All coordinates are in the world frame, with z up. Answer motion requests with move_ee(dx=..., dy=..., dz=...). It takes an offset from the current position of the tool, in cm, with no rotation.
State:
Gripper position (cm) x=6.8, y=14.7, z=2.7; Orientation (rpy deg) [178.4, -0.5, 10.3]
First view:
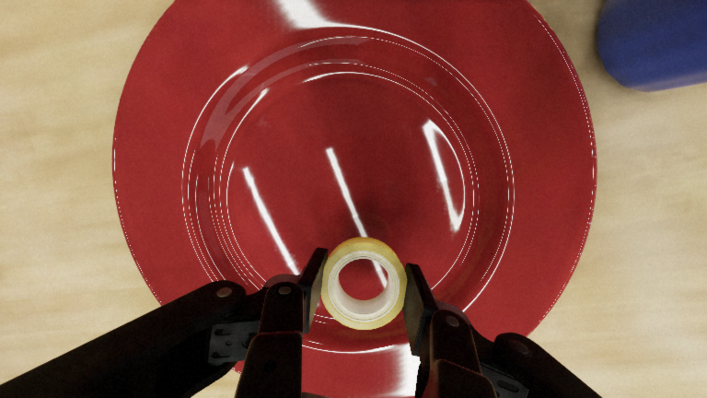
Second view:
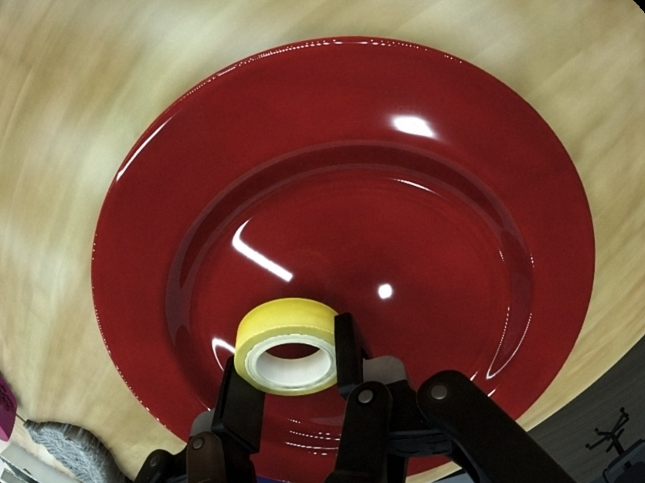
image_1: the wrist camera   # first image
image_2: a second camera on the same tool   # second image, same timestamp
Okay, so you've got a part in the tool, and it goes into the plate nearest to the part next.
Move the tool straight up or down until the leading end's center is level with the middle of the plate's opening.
move_ee(dx=0.0, dy=0.0, dz=-0.6)
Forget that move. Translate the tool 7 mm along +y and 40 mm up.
move_ee(dx=0.0, dy=0.7, dz=4.0)
